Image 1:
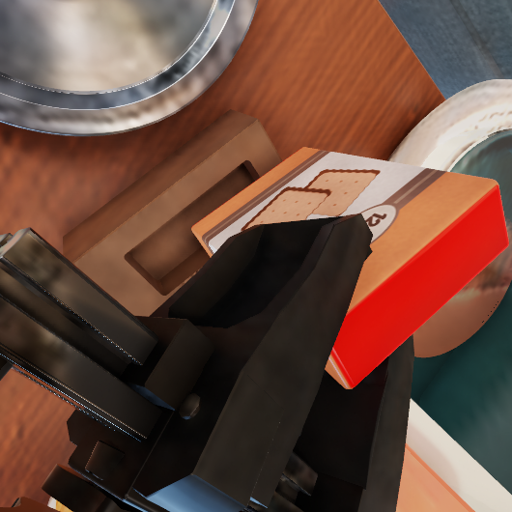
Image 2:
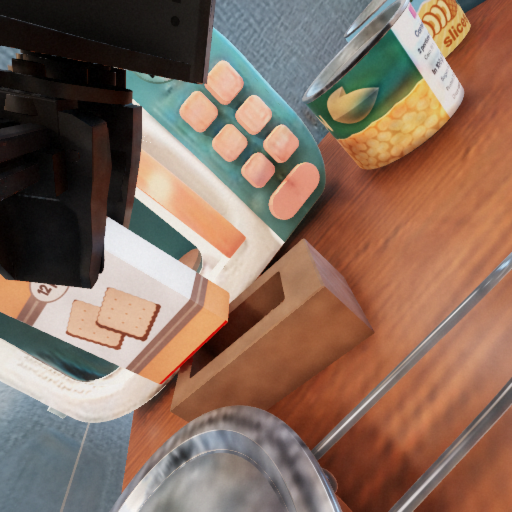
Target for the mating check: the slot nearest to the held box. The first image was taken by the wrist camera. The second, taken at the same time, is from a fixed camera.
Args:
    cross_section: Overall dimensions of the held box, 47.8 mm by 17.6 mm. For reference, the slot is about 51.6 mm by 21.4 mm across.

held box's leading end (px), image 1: (259, 205)
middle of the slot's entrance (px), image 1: (205, 229)
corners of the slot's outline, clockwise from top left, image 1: (121, 256), (248, 158), (278, 205), (164, 297)
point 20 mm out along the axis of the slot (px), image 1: (224, 253)
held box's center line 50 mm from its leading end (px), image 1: (351, 249)
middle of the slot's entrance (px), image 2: (234, 324)
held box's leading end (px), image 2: (195, 340)
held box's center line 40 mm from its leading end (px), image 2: (107, 293)
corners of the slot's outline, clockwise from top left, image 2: (196, 342), (279, 270), (285, 299), (189, 379)
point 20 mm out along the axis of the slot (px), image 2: (196, 294)
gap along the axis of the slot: 4.2 mm
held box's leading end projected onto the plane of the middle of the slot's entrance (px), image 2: (203, 345)
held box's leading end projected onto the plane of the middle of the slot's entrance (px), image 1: (254, 201)
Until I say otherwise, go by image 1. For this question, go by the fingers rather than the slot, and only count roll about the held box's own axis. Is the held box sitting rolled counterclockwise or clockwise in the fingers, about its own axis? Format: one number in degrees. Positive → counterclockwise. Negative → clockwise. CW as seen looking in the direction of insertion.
-6
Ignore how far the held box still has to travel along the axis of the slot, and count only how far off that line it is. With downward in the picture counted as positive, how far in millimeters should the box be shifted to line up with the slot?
+7.1 mm
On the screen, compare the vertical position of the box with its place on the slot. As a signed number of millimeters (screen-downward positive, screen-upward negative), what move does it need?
+7.1 mm
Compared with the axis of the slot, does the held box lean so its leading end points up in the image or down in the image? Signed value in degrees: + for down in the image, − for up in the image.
6
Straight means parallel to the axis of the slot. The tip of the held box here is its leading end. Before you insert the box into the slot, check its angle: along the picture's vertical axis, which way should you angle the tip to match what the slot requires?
Up
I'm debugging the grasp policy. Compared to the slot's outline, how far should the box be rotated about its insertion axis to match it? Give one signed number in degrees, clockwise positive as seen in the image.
-5°
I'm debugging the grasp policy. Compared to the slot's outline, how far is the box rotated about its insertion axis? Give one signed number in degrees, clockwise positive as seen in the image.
5°
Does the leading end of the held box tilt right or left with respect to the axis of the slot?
left
